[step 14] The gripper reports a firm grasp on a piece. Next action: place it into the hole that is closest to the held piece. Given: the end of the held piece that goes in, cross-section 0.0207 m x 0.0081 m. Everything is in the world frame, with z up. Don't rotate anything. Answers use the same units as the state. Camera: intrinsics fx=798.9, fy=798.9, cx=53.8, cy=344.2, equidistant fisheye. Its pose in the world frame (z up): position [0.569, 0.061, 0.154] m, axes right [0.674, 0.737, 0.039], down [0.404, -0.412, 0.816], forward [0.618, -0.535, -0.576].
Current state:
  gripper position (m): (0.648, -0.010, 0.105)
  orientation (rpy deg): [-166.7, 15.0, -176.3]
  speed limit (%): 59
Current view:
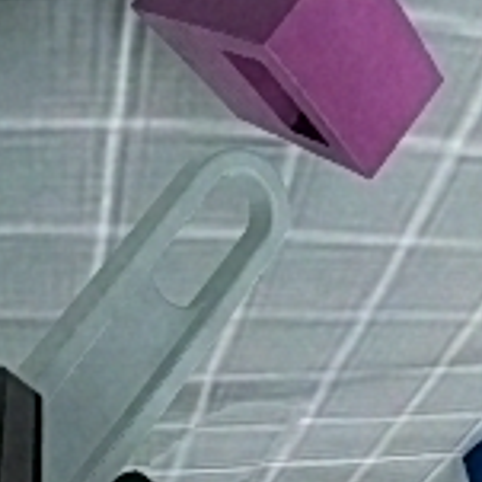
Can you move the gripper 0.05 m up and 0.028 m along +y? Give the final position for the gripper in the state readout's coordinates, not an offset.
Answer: (0.648, 0.018, 0.155)
